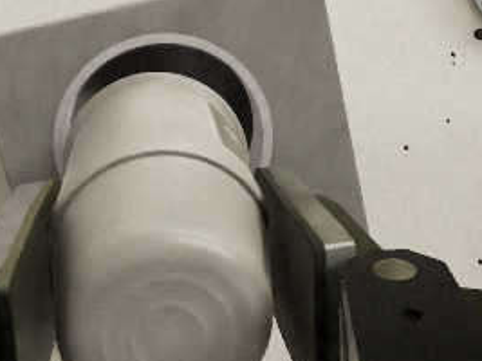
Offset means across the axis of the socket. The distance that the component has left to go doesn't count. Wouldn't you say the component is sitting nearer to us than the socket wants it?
No

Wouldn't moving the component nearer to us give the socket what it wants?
Yes

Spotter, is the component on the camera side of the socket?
No

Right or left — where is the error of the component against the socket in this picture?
Left

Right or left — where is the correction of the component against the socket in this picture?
Right

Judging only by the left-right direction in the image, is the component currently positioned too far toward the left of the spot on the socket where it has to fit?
Yes
